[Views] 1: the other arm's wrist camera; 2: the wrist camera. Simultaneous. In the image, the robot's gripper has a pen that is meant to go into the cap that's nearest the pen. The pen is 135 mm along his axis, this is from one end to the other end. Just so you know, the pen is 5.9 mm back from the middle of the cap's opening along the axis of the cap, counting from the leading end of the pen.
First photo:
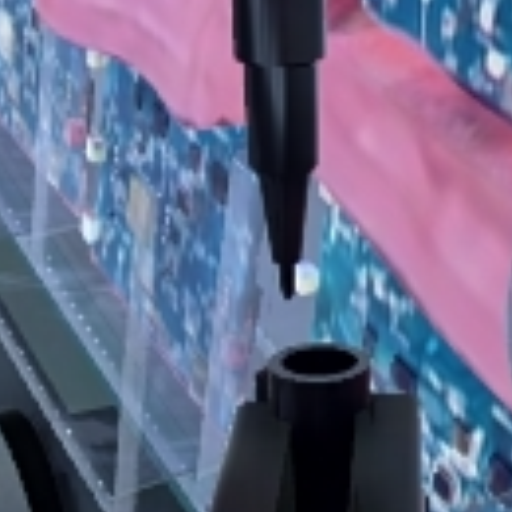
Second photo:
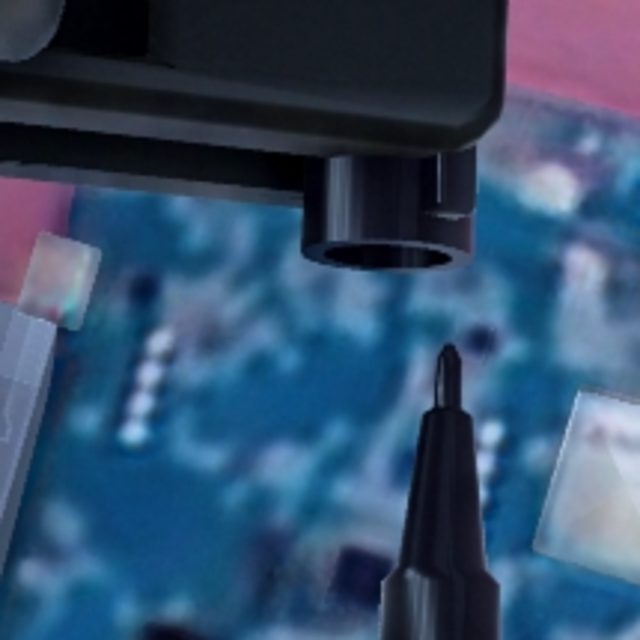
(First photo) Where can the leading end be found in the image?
[288, 299]
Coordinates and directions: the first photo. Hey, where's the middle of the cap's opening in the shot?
[319, 362]
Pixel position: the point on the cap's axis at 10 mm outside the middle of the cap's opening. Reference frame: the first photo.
[316, 274]
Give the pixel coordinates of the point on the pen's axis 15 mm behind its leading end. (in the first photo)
[283, 164]
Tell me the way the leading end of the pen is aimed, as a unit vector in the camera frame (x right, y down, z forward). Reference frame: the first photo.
[0.01, 0.99, 0.15]
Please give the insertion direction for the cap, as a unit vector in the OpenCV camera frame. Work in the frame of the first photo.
[0.02, 0.99, 0.16]
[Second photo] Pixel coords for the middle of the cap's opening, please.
[387, 255]
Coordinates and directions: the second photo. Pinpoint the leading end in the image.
[449, 344]
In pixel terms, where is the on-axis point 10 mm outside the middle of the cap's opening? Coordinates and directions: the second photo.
[380, 411]
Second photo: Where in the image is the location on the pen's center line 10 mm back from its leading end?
[444, 503]
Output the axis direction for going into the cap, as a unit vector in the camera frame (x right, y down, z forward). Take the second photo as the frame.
[0.03, -1.00, 0.08]
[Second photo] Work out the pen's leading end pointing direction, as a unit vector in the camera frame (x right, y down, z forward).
[0.03, -1.00, 0.07]
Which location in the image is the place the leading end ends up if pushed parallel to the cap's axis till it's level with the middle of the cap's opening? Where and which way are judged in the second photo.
[453, 251]
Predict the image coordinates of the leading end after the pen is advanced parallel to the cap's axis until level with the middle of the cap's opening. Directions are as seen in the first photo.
[290, 350]
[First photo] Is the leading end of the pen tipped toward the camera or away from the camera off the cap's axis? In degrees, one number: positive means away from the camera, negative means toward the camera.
0
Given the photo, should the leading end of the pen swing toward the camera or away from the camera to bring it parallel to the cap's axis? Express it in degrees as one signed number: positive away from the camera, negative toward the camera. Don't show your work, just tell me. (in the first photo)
0
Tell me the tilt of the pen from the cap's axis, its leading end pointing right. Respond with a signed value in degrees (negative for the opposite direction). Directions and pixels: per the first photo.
0
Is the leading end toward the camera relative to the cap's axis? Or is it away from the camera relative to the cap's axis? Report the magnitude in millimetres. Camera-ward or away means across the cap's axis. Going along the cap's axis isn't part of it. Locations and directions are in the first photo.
4 mm away
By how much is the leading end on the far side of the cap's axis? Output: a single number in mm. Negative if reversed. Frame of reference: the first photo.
+4
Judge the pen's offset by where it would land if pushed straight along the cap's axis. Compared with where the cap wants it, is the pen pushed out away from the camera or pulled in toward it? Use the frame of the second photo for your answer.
Pulled in
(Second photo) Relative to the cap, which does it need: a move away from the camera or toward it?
away
